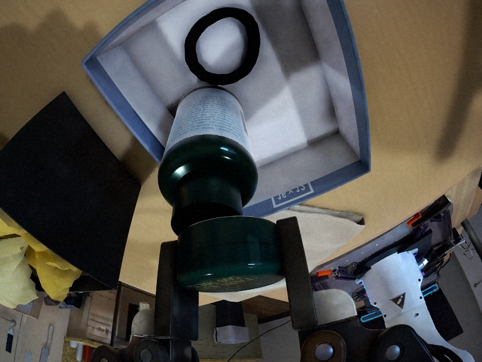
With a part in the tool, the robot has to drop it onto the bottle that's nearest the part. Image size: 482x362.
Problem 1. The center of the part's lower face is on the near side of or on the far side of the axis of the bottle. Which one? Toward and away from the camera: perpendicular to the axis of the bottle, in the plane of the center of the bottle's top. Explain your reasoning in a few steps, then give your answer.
Leading end at [229, 238], bottle at [207, 226]
Gap along the axis ≈ 9.2 mm
Pushed straight on, it lands at [228, 219]
Its miss has a component of 6.1 px to the near side
Scale that way ≈ 1.44 px/mm
Offset = 6.1 / 1.44 = 4.2 mm
Answer: near side

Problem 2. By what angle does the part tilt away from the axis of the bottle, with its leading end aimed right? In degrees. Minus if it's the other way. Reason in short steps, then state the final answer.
Leading end at [229, 238]
10 mm back along its center line: [232, 263]
If it were straight, that would be at [231, 262]
The difference has a component of 0.8 px right
At about 2.78 px/mm, that's 0.8 / 2.78 = 0.3 mm
Its rear end leans asin(0.3 / 10) = 2° that way, so its leading end points left
Answer: -2

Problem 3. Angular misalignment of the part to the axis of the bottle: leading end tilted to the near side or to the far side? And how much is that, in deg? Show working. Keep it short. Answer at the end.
If it were straight, the part would be seen about 57° from end-on
It's seen about 69° from end-on
Its rear end leans 69 - 57 = 12° to the far side, so its leading end points to the near side
Answer: near side, 12°

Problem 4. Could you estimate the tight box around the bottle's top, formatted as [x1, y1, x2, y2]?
[170, 201, 244, 245]

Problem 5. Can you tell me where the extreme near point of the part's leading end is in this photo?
[231, 215]

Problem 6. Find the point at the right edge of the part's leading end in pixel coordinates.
[279, 234]

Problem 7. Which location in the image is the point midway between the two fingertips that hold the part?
[232, 239]

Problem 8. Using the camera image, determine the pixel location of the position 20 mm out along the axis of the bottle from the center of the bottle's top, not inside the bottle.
[208, 269]

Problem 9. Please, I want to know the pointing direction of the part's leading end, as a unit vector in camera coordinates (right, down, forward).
[-0.11, -0.81, 0.58]

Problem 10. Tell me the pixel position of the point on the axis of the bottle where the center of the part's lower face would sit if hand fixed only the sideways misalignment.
[207, 245]

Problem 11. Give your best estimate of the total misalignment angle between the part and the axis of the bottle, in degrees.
11°
